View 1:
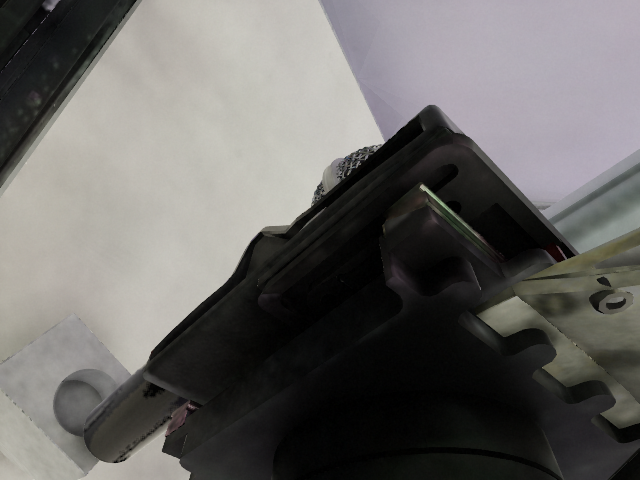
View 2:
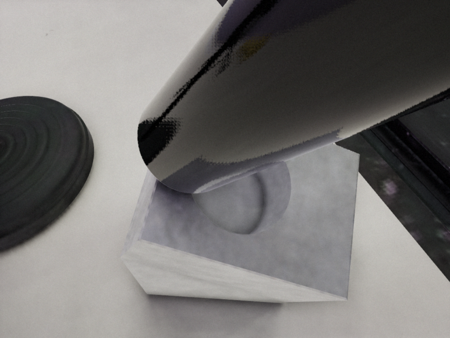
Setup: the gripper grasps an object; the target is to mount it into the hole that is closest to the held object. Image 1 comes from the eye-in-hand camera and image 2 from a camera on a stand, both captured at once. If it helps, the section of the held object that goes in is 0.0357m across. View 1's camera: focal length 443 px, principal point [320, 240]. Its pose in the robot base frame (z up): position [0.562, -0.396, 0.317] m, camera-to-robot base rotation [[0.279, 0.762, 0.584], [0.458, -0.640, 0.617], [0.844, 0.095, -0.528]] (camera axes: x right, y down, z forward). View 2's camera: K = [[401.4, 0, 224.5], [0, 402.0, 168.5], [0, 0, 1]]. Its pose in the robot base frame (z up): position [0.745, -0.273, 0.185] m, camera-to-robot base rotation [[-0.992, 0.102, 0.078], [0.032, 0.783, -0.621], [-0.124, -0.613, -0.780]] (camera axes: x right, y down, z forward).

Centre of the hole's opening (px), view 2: [241, 178]
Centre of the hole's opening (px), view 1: [89, 401]
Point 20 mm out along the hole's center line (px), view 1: [105, 391]
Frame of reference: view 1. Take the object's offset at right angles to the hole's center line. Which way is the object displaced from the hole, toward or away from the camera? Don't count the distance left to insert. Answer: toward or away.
away
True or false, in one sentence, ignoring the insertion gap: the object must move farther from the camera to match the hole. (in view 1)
False, it must not move farther from the camera.
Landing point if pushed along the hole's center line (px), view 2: [185, 146]
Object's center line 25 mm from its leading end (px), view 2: [220, 118]
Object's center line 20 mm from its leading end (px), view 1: [129, 418]
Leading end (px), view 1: [113, 432]
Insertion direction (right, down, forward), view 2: [-0.35, 0.31, 0.89]
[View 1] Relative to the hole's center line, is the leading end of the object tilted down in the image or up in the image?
Down
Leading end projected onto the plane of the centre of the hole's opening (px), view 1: [109, 434]
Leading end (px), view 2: [188, 141]
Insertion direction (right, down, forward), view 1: [-0.73, 0.47, 0.50]
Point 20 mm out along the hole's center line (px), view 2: [266, 159]
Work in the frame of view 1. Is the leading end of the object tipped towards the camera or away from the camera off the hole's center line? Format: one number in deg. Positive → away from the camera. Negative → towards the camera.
-2
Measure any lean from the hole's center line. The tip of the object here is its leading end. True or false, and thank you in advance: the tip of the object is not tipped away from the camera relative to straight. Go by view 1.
True
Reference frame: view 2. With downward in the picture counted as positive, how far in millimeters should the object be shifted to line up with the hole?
+9 mm
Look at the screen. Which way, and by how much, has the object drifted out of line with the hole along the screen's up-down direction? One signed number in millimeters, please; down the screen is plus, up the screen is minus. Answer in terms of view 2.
-9 mm
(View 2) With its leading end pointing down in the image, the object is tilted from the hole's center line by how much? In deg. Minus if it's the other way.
-6
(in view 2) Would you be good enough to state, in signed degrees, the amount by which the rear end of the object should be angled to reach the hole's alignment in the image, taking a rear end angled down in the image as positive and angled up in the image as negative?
-6°
